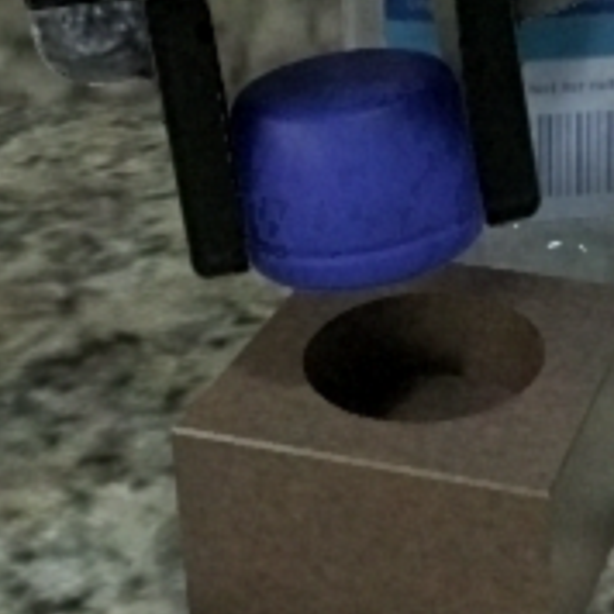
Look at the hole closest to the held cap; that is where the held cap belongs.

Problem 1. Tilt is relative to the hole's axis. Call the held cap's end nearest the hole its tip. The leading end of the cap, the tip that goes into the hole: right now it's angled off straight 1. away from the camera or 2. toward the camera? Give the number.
2
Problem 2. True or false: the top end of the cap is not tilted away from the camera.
False
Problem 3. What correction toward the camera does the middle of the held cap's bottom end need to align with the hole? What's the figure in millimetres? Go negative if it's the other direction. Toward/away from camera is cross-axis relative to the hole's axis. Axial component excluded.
-3.4
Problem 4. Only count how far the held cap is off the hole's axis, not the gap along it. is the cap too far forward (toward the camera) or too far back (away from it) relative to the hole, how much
too far forward, 3.4 mm
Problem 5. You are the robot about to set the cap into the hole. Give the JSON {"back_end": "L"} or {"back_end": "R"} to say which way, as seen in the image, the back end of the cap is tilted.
{"back_end": "L"}
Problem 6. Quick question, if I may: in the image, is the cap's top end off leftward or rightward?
It is off 6° leftward.
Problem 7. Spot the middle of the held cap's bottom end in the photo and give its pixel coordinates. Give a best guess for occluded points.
(369, 246)
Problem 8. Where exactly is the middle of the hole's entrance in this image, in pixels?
(425, 352)
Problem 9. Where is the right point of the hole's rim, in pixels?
(545, 345)
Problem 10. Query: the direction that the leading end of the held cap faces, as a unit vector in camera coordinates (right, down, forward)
[0.10, 0.95, 0.30]
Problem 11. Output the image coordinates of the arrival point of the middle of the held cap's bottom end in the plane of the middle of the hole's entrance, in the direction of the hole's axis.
(375, 370)
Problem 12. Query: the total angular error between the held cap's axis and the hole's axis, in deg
7°
